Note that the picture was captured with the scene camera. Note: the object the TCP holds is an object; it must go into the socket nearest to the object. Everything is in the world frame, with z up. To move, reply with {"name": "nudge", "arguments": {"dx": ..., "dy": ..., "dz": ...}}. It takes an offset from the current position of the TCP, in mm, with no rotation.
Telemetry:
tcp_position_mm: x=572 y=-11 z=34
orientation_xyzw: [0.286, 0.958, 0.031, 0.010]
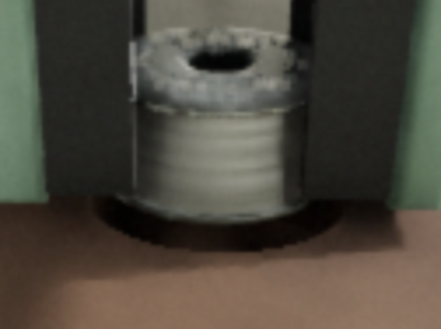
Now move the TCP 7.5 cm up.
{"name": "nudge", "arguments": {"dx": 0, "dy": 0, "dz": 75}}
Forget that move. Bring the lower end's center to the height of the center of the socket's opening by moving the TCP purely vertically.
{"name": "nudge", "arguments": {"dx": 0, "dy": 0, "dz": -1}}
